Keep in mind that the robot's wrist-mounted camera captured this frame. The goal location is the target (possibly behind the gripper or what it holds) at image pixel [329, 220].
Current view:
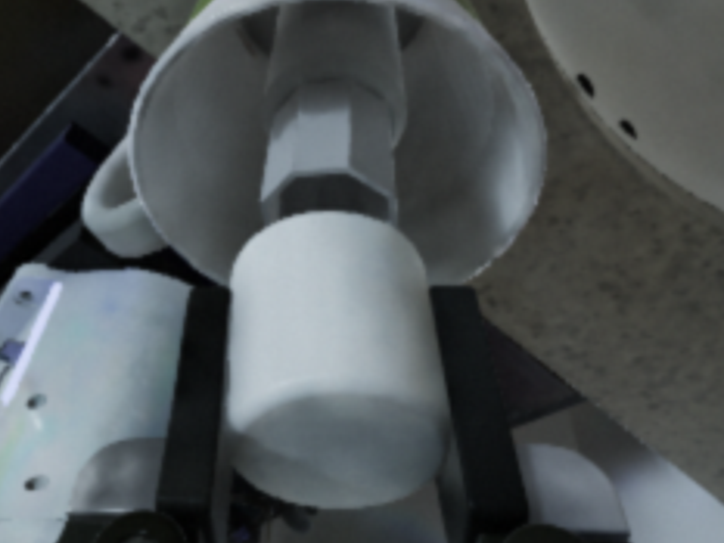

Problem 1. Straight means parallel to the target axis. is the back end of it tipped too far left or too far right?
right
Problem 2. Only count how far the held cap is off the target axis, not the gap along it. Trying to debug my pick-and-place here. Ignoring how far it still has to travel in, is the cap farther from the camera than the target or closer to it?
Closer
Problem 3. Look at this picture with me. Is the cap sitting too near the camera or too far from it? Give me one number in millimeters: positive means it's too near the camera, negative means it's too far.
+2.9 mm
